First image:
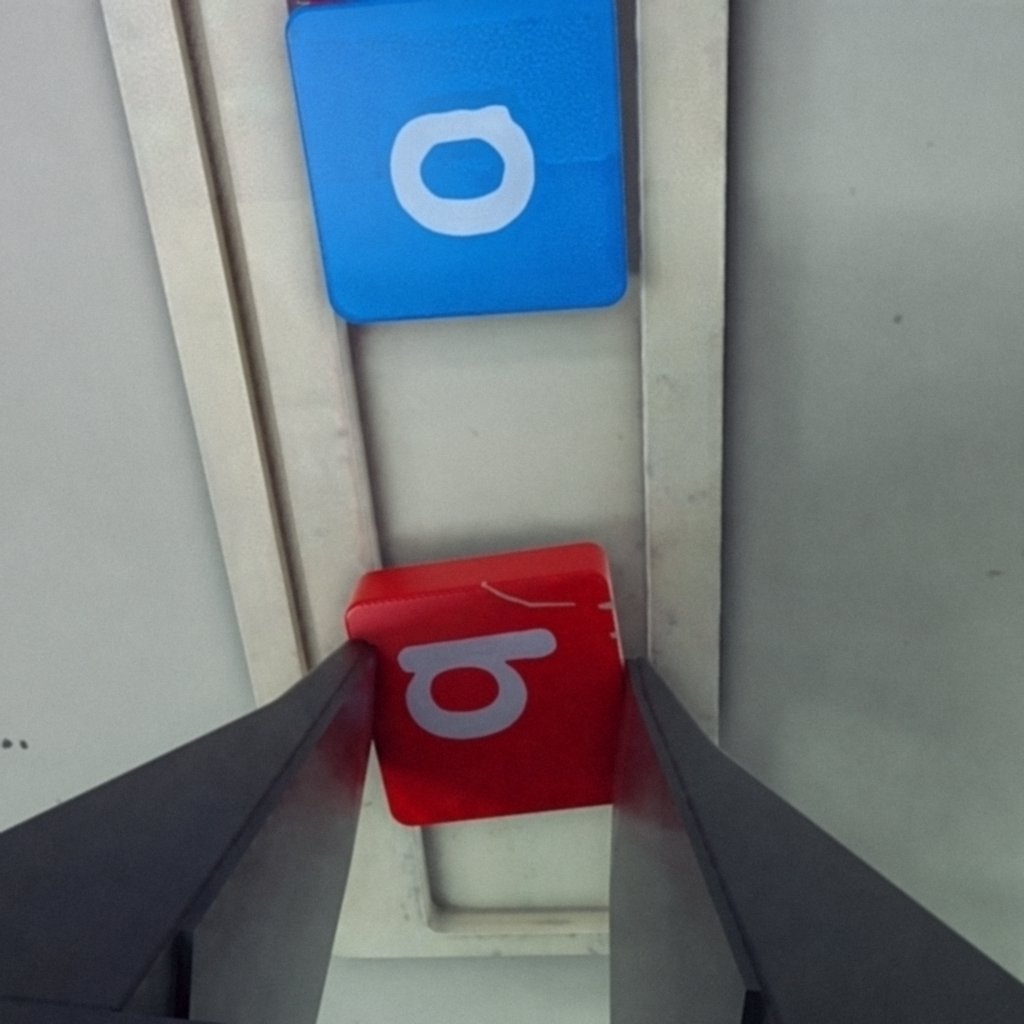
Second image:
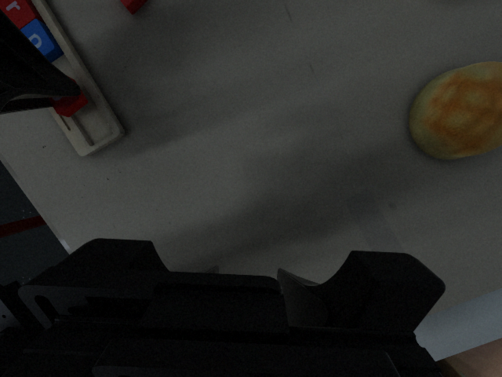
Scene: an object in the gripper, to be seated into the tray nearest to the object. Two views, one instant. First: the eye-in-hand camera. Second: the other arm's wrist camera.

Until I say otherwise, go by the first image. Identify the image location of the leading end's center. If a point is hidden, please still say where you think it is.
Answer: (499, 669)

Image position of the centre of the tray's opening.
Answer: (517, 652)

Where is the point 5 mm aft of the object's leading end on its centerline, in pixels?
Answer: (497, 688)

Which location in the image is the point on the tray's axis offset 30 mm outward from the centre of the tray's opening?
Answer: (505, 818)

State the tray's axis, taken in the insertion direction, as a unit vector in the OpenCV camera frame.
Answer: [0.05, -0.49, 0.87]

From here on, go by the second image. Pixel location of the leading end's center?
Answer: (71, 98)

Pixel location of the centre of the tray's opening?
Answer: (75, 98)

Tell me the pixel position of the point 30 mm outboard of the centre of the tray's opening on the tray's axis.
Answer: (41, 86)

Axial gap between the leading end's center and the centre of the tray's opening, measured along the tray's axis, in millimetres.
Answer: 3.3 mm

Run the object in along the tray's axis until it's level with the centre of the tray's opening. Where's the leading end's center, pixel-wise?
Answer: (74, 99)

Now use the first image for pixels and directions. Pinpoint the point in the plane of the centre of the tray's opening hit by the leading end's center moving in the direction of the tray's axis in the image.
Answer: (500, 653)

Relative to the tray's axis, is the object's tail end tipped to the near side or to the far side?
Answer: near side

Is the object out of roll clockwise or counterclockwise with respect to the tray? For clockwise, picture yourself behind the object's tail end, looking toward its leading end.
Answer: counterclockwise

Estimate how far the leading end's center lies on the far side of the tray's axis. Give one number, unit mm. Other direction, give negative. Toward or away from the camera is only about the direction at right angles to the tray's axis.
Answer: +0.4

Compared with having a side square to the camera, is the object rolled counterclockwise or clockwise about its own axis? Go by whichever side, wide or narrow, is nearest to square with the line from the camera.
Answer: counterclockwise

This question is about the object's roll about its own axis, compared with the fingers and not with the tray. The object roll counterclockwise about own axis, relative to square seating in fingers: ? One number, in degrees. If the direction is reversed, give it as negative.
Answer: +15

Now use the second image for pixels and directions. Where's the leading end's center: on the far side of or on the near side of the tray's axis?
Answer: far side

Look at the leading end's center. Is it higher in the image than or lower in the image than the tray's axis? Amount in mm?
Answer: lower, 1.6 mm

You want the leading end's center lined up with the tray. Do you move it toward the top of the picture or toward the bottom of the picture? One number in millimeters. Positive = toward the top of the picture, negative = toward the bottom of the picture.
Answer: +1.6

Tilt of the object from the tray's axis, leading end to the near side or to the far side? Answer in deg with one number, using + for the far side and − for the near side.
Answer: -5
